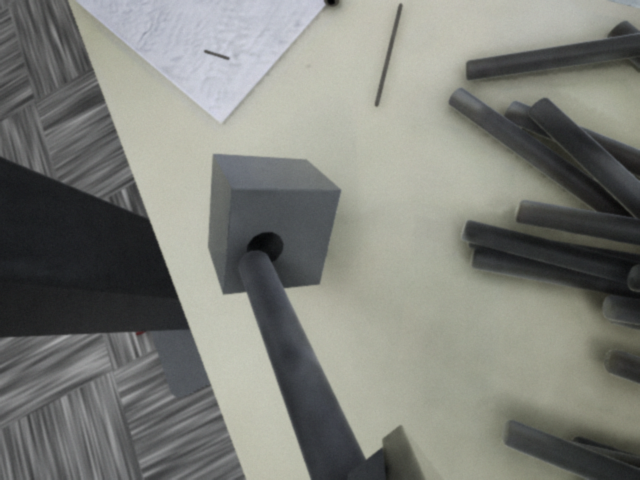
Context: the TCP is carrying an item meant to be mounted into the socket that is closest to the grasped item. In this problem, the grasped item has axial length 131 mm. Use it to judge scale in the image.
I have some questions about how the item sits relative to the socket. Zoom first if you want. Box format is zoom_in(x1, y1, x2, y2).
zoom_in(170, 190, 320, 340)
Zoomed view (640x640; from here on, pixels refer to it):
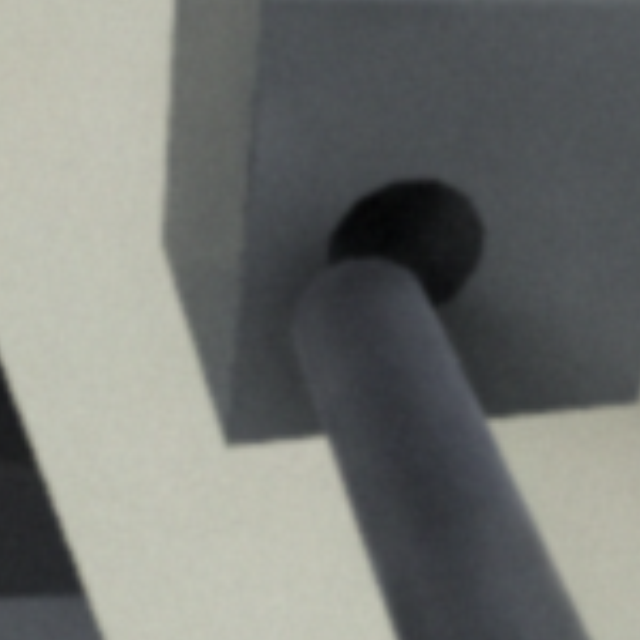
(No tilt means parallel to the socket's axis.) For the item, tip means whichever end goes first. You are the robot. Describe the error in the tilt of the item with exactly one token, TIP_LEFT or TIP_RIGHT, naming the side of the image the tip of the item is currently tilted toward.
TIP_RIGHT
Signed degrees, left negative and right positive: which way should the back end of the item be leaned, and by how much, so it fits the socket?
+1.8°
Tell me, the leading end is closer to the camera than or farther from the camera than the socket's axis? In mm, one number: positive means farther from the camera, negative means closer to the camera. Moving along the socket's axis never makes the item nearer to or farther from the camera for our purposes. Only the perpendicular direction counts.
1.9
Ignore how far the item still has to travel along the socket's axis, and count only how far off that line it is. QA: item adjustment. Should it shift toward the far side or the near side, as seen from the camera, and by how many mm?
Near side, 1.9 mm
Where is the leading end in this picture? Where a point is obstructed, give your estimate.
(356, 306)
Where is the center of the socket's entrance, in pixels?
(406, 250)
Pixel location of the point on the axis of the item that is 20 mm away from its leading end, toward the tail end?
(419, 460)
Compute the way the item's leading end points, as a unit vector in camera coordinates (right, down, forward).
[-0.37, -0.50, 0.78]
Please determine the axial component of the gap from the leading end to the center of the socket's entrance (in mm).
1.1
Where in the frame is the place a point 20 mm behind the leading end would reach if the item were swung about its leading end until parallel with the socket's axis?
(428, 458)
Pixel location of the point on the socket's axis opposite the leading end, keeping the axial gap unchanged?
(410, 258)
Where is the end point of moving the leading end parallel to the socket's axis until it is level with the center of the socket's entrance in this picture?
(352, 299)
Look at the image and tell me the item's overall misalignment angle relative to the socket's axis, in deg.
2.0
